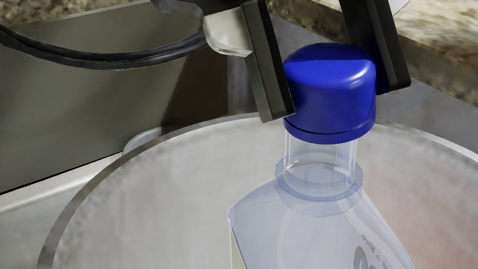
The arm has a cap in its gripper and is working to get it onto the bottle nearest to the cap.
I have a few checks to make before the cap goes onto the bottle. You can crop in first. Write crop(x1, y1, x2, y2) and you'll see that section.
crop(250, 40, 390, 180)
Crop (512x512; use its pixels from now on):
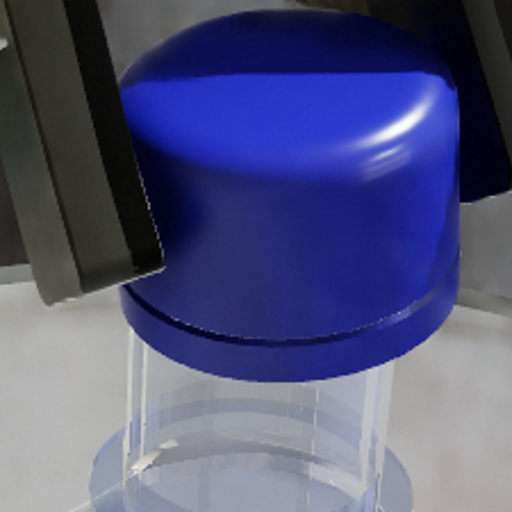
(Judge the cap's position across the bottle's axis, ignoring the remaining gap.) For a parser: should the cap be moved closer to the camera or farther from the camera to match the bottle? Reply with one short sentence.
It should be moved closer to the camera.
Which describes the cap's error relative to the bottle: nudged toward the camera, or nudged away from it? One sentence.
It's nudged away from the camera.
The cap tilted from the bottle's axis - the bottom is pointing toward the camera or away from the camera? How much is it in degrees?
Away, 5°
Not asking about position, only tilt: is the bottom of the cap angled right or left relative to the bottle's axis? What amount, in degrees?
Right, 5°
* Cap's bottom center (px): (286, 281)
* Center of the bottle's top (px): (262, 313)
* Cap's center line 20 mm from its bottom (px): (279, 95)
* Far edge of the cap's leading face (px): (290, 192)
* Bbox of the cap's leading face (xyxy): [119, 192, 459, 382]
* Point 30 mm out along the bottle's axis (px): (280, 14)
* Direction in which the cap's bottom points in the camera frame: [0.12, 0.81, 0.58]
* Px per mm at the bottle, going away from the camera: 5.4
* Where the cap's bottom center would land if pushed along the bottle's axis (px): (285, 306)
